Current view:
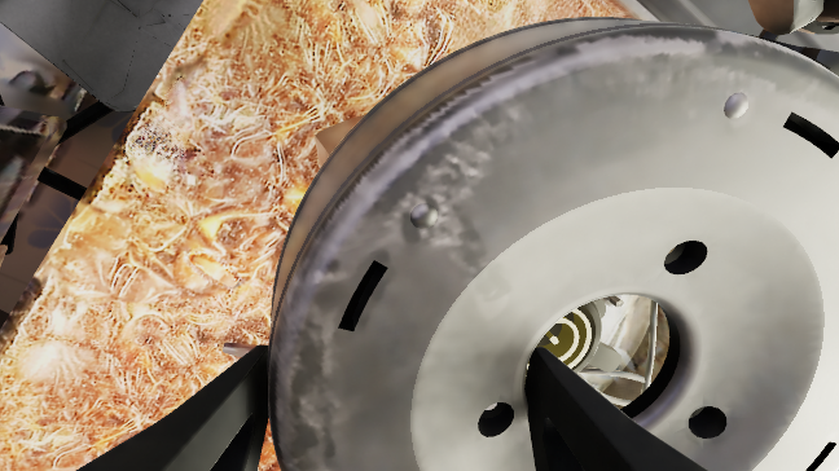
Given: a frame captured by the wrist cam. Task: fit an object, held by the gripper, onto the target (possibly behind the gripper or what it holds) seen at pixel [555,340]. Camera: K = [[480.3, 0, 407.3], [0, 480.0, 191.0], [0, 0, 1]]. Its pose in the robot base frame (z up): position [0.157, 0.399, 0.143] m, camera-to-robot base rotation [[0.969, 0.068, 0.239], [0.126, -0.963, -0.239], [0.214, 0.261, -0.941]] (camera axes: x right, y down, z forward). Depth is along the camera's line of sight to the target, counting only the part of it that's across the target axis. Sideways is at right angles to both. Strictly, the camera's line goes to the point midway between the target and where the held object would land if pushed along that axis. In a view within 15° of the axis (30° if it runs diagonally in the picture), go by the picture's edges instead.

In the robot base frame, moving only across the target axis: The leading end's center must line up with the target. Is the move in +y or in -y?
-y
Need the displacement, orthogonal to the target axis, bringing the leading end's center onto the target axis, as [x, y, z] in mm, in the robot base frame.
[11.4, -18.3, 0.0]
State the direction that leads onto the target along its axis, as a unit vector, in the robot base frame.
[0.00, 0.00, -1.00]
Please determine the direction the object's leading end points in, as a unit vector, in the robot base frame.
[0.06, 0.06, -1.00]
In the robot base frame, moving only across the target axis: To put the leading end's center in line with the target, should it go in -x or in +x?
+x
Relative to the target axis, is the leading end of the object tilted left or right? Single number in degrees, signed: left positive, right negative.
-5
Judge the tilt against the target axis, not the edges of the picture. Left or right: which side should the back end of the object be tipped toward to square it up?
Right
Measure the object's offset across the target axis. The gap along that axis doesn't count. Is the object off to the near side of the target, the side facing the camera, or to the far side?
near
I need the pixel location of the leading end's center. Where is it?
(562, 316)
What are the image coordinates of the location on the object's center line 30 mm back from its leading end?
(626, 395)
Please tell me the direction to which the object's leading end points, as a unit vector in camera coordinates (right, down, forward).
[-0.15, -0.32, 0.94]
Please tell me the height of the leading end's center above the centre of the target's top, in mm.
17.3 mm
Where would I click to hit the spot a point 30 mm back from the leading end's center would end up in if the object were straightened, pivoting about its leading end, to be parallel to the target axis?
(635, 387)
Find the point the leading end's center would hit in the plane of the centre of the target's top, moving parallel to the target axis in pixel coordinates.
(533, 288)
